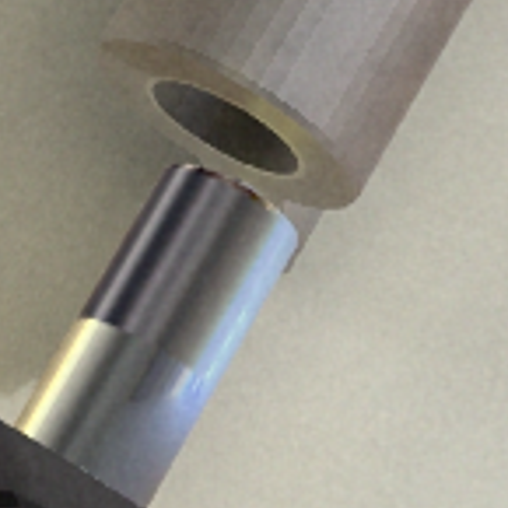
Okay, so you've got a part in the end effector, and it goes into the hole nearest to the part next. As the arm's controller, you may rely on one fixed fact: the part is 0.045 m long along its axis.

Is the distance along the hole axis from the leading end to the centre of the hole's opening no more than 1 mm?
no
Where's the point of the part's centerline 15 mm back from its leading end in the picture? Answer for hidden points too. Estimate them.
x=124, y=385
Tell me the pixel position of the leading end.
x=239, y=187
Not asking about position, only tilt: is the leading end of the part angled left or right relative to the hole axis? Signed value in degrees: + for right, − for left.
-1
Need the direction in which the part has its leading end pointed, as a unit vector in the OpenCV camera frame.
[0.47, -0.83, 0.31]
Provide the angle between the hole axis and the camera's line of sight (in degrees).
74
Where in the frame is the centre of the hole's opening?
x=224, y=127
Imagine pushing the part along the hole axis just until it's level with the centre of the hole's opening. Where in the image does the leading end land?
x=280, y=119
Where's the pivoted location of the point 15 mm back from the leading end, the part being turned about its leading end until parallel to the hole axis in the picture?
x=122, y=384
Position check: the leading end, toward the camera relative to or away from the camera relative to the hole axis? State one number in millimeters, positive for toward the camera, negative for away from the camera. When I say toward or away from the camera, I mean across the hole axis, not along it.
8.3
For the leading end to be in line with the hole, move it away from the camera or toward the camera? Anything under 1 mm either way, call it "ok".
away
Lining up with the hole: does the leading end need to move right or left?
left
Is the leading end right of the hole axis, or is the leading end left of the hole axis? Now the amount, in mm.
3.0 mm right
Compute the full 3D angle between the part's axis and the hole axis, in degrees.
1
